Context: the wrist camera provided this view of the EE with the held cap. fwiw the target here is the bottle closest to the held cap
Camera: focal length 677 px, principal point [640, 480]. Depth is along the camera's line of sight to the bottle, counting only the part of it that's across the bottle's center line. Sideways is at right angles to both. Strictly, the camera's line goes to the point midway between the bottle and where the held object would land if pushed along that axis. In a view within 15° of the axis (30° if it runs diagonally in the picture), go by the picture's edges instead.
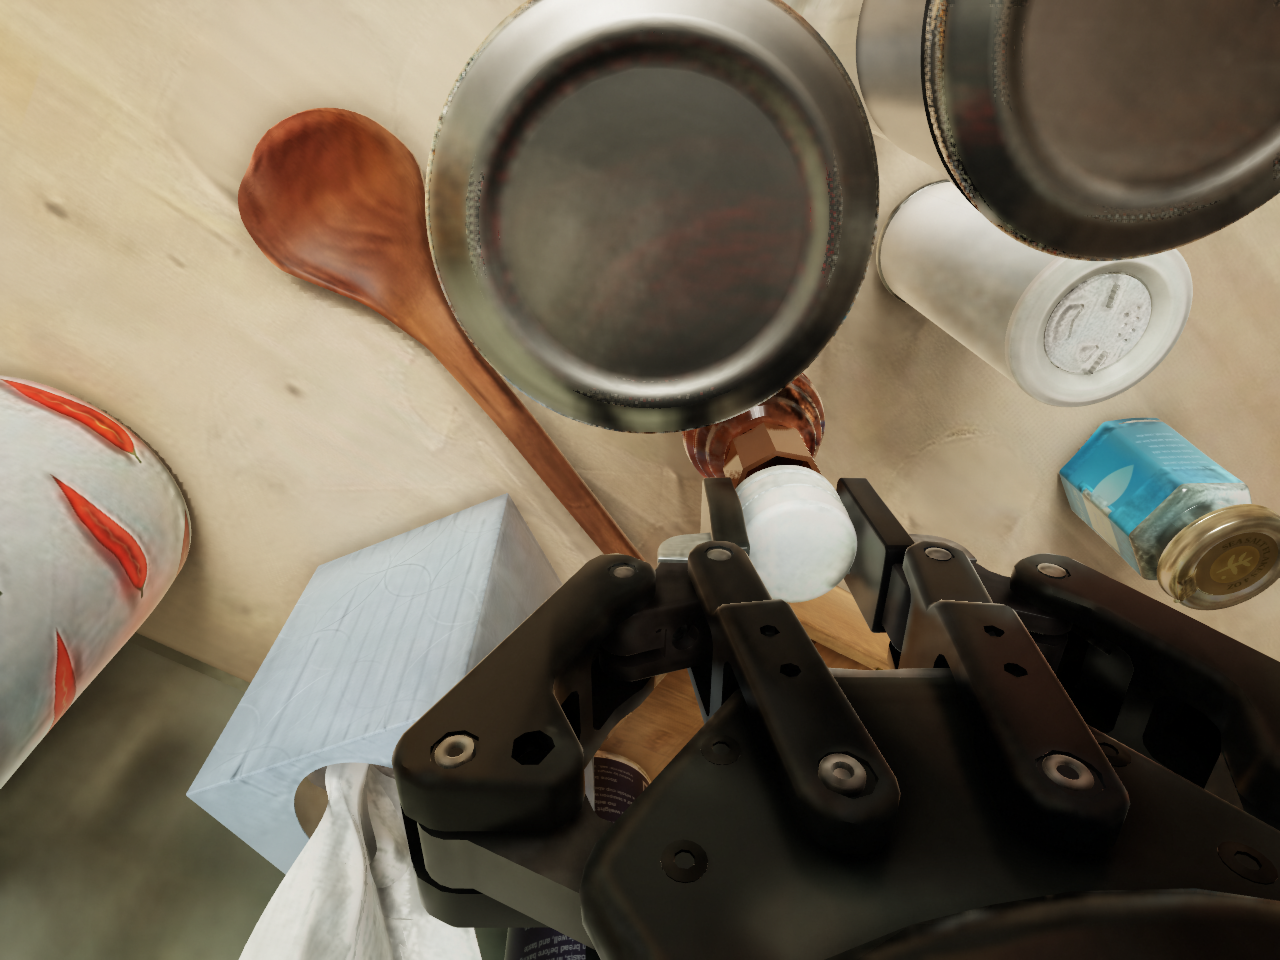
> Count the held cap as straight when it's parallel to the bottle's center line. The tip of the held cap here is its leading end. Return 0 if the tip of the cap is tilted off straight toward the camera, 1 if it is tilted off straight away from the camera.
1
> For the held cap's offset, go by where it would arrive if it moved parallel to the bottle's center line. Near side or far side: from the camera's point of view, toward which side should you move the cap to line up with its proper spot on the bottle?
Near side
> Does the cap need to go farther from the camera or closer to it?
Closer to the camera, by 5 mm.
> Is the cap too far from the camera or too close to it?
Too far from the camera, by 5 mm.
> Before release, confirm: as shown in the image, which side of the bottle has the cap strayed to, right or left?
Left
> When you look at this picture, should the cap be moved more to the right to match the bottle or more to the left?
right
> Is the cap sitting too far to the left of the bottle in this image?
Yes
